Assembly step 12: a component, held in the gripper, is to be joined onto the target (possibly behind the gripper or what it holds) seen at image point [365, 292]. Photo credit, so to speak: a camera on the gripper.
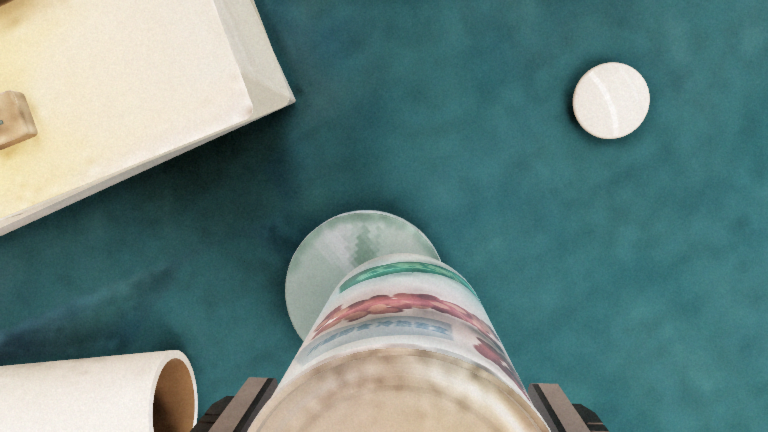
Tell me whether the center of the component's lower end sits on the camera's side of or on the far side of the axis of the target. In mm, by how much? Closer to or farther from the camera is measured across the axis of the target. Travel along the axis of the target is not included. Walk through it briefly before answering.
Leading end at (403, 335), target at (365, 292)
Gap along the axis ≈ 11.0 mm
Pushed straight on, it lands at (403, 327)
Its miss has a component of 28.9 px away from the camera
Scale that way ≈ 2.4 px/mm
Offset = 28.9 / 2.4 = 12.0 mm
So: Far side, 12.0 mm
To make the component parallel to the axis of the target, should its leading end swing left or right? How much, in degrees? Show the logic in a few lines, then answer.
Leading end at (403, 335)
50 mm back along its center line: (403, 384)
If it were straight, that would be at (403, 386)
The difference has a component of 0.4 px left
At about 3.32 px/mm, that's 0.4 / 3.32 = 0.1 mm
Its rear end leans asin(0.1 / 50) = 0° that way
So: 0°
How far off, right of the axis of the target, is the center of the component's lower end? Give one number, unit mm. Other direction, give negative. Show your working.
Leading end at (403, 335), target at (365, 292)
Gap along the axis ≈ 11.0 mm
Pushed straight on, it lands at (403, 327)
Its miss has a component of 42.5 px right
Scale that way ≈ 2.45 px/mm
Offset = 42.5 / 2.45 = 17.3 mm
So: 17.3
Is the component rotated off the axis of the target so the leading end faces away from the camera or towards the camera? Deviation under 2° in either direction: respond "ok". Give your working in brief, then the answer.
Leading end at (403, 335)
50 mm back along its center line: (403, 384)
If it were straight, that would be at (403, 386)
The difference has a component of 1.5 px towards the camera
At about 3.2 px/mm, that's 1.5 / 3.2 = 0.5 mm
Its rear end leans asin(0.5 / 50) = 1° that way, so its leading end points away from the camera
So: ok
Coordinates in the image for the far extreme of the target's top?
(355, 371)
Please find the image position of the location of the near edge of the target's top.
(375, 211)
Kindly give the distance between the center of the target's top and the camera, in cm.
23.3 cm
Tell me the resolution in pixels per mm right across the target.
2.5
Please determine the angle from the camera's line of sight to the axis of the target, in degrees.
14°
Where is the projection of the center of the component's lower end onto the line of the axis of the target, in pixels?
(363, 299)
